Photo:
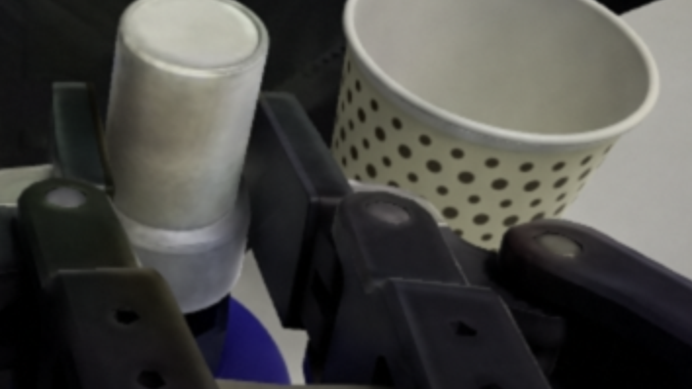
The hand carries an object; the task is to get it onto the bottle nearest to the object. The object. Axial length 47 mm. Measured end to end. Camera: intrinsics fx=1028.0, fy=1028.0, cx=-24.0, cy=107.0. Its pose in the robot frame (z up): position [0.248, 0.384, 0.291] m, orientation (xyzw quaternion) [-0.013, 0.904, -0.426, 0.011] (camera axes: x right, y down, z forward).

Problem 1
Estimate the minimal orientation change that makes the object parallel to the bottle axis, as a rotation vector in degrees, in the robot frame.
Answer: [0, 1, 0]
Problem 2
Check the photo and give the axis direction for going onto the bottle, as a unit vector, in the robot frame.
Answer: [0.00, 0.00, -1.00]
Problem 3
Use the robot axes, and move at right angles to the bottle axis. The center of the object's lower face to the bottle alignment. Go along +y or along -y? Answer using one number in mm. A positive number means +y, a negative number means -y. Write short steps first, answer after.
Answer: Move right ≈ 2.4 mm, along [-0.98, 0.22, 0.00]
Move farther from the camera ≈ -7.3 mm, along [-0.22, -0.98, 0.00]
y: 2.4 × 0.22 + -7.3 × -0.98 = 7.7 mm
Answer: 7.7
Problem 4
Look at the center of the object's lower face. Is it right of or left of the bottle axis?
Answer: left
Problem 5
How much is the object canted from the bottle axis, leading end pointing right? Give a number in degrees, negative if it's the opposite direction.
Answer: -1
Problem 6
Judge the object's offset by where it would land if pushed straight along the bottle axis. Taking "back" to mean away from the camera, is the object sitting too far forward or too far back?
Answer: too far back
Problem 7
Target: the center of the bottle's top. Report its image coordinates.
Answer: x=163, y=296
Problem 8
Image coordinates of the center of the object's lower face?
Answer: x=156, y=250
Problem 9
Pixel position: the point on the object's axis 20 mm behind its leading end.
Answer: x=170, y=165
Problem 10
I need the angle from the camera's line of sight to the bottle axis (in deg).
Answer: 41
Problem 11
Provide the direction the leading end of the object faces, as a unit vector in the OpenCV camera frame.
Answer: [-0.01, 0.77, 0.64]
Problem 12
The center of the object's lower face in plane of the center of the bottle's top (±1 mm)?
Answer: no
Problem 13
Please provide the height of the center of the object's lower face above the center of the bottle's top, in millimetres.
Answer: 3.2
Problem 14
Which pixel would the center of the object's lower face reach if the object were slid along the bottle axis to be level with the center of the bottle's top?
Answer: x=154, y=262
